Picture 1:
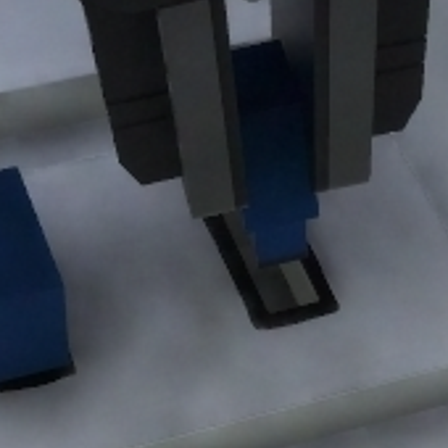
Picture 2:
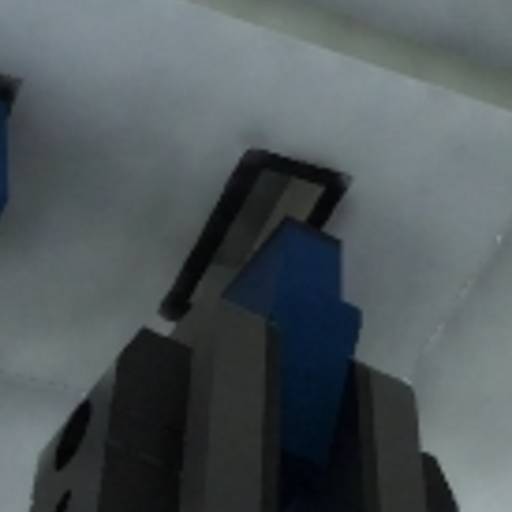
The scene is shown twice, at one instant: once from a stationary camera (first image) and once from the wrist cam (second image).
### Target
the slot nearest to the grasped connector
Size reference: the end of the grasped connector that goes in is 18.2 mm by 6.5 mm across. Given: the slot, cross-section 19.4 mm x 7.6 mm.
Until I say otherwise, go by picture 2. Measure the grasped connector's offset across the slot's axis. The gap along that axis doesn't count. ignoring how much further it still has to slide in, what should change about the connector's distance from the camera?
make it farther
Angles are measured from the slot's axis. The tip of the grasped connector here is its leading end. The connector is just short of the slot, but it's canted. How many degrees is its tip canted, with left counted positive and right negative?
-10°
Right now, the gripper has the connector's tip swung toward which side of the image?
Right
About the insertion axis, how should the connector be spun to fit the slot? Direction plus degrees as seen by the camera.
CCW 6°
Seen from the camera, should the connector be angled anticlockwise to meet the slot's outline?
Yes
